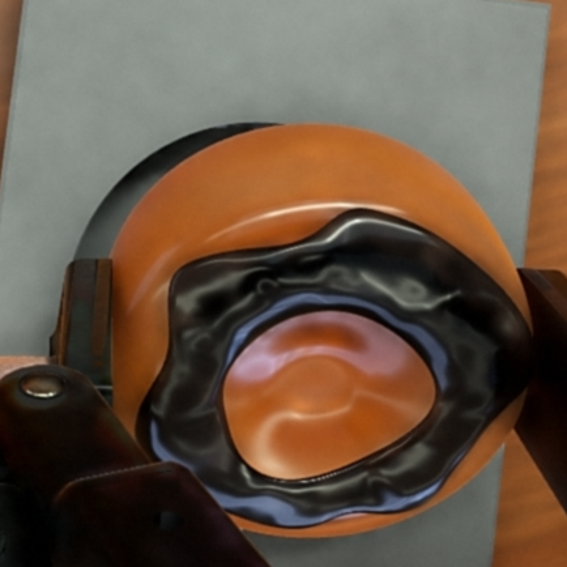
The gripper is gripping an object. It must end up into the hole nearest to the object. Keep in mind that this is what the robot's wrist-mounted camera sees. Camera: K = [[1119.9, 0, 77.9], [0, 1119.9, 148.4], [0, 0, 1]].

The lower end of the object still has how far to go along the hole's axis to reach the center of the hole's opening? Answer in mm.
Hard to tell from nearly end-on: probably 12 to 33 mm. A side view would settle it.
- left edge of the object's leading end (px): (107, 280)
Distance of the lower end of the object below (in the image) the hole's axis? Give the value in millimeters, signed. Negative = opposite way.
-5.8
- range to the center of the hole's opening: 19.1 cm
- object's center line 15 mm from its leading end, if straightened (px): (323, 299)
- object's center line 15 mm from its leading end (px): (309, 348)
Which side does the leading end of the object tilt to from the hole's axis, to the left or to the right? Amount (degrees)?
6° right
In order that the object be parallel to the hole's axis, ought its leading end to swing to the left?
yes
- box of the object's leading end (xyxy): [107, 119, 489, 437]
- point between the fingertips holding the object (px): (300, 311)
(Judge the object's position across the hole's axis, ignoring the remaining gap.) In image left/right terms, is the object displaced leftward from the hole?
No
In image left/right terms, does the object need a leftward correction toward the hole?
Yes
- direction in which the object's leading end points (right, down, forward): [0.04, -0.44, 0.90]
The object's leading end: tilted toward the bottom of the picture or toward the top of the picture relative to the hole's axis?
up
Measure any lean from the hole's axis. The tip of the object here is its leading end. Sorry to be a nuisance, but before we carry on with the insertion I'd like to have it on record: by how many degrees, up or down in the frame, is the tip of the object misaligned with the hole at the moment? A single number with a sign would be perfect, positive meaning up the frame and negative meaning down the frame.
+28°
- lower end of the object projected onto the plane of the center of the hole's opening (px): (272, 281)
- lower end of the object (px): (296, 289)
